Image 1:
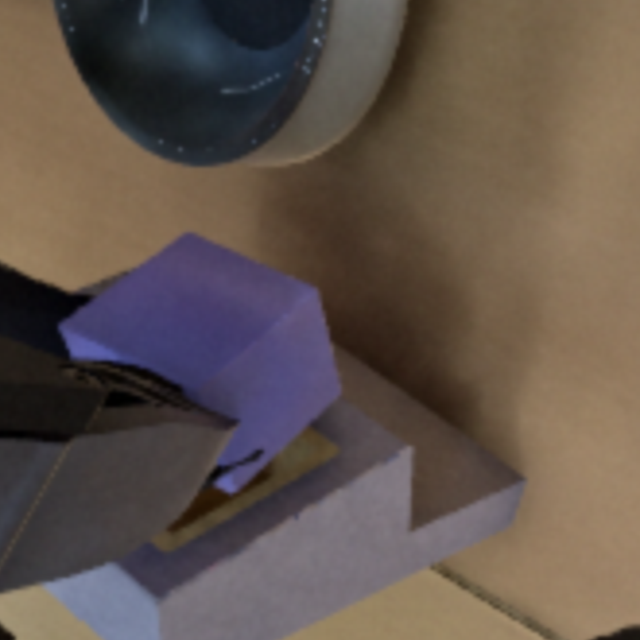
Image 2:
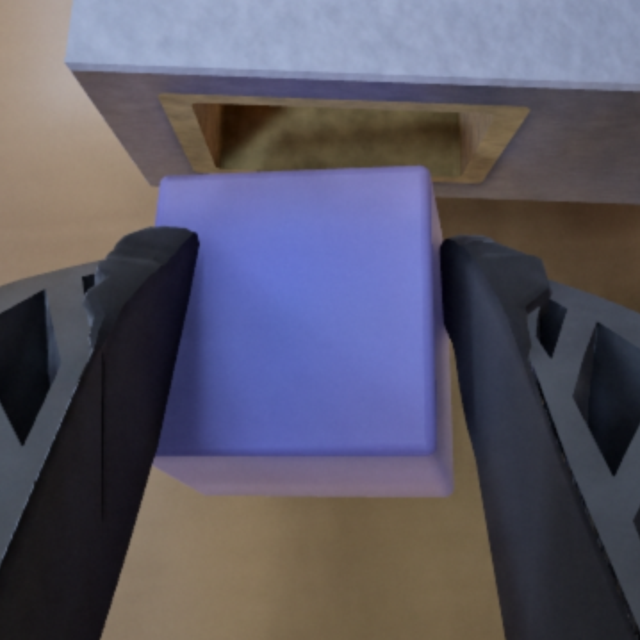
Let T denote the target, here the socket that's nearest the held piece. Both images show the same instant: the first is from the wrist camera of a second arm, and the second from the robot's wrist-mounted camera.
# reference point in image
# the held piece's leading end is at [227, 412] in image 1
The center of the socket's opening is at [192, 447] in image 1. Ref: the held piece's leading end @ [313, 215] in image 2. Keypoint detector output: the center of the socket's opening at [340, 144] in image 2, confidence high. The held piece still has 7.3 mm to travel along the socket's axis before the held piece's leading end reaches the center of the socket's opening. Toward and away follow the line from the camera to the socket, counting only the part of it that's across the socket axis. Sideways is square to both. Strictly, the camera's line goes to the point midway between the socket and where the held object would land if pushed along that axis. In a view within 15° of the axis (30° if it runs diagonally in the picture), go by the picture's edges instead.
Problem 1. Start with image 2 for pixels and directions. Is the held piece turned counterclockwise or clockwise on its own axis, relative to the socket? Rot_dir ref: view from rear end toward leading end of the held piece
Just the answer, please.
Counterclockwise
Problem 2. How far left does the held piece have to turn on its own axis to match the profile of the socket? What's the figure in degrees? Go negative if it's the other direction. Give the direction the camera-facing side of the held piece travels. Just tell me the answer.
-10
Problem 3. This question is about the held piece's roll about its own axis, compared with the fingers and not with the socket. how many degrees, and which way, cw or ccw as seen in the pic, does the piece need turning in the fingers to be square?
10° cw
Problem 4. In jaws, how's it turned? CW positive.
-10°
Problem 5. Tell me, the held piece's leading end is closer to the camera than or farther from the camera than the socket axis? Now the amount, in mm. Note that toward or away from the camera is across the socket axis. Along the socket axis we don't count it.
5.5 mm farther
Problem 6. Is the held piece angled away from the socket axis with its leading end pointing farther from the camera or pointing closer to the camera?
Farther
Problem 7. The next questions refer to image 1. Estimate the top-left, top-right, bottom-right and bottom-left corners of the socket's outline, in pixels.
[58, 443], [211, 370], [319, 450], [170, 535]
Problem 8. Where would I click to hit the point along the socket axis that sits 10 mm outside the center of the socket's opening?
[189, 407]
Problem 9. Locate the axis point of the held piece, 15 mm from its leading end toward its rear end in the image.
[209, 358]
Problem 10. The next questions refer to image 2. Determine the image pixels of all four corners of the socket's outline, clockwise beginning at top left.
[190, 102], [497, 113], [460, 177], [216, 168]
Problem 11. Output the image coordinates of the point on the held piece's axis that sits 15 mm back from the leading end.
[308, 344]
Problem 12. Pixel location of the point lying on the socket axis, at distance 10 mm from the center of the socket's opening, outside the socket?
[337, 231]
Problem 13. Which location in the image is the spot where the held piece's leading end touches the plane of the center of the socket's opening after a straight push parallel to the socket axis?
[316, 154]
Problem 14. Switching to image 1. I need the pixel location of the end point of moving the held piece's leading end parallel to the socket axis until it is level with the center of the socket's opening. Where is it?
[229, 440]
